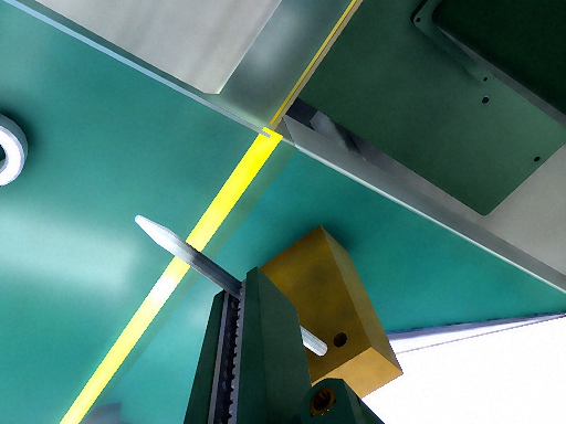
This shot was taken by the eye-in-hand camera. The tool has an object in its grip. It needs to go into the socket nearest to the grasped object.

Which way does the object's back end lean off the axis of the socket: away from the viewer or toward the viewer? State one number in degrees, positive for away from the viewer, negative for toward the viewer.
-1
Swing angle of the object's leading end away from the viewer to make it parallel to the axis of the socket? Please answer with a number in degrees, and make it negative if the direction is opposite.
-1
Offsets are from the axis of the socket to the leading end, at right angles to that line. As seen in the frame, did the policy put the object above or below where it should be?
Below
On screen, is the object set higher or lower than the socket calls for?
lower
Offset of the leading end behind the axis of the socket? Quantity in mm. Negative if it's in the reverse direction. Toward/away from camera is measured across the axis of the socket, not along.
+3.6
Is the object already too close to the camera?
No
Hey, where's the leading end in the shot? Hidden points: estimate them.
[323, 350]
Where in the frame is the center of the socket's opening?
[340, 339]
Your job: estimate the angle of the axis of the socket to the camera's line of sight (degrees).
40
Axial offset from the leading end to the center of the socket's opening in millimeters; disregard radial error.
0.8 mm
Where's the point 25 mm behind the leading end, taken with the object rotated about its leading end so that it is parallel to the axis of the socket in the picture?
[288, 325]
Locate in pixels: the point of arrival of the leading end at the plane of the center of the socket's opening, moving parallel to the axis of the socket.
[324, 351]
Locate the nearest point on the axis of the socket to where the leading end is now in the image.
[339, 339]
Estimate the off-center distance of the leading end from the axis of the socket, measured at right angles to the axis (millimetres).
8.4
